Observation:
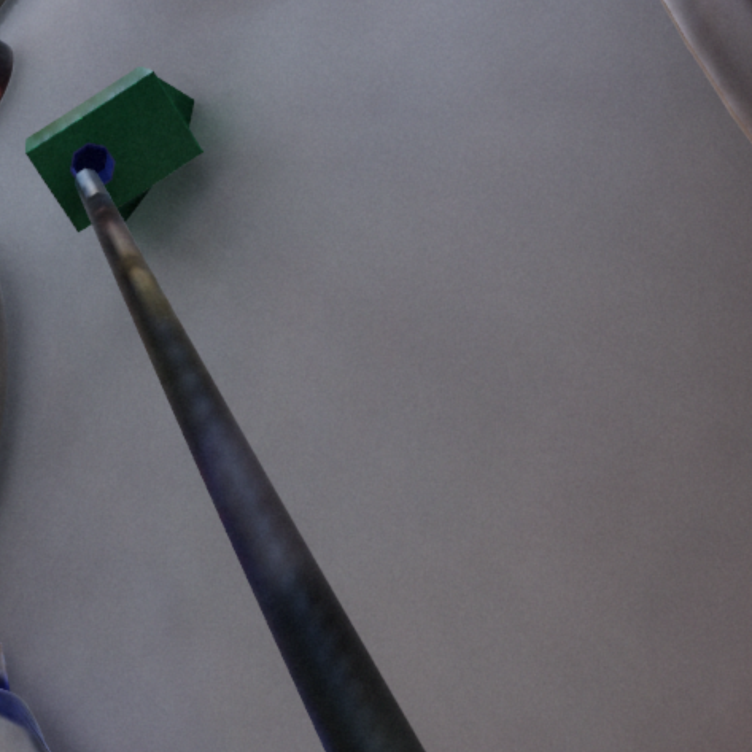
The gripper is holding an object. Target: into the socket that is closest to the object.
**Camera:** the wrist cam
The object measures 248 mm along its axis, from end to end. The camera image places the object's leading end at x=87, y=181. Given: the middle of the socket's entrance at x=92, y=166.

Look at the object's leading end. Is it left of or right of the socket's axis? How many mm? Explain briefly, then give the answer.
Leading end at x=87, y=181, socket at x=92, y=166
Gap along the axis ≈ 6.6 mm
Pushed straight in, it lands at x=85, y=177
Its miss has a component of 6.9 px left
Scale that way ≈ 3.31 px/mm
Offset = 6.9 / 3.31 = 2.1 mm
Answer: Left, 2.1 mm
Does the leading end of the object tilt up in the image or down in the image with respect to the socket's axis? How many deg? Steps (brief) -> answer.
Leading end at x=87, y=181
50 mm back along its center line: x=111, y=231
If it were straight, that would be at x=105, y=227
The difference has a component of 4.1 px down in the image
At about 4.22 px/mm, that's 4.1 / 4.22 = 1.0 mm
Its tail end leans asin(1.0 / 50) = 1° that way, so its leading end points up in the image
Answer: Up, 1 degree
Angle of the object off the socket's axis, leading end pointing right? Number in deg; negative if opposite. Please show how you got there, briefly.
Leading end at x=87, y=181
50 mm back along its center line: x=111, y=231
If it were straight, that would be at x=105, y=227
The difference has a component of 6.7 px right
At about 4.39 px/mm, that's 6.7 / 4.39 = 1.5 mm
Its tail end leans asin(1.5 / 50) = 2° that way, so its leading end points left
Answer: -2
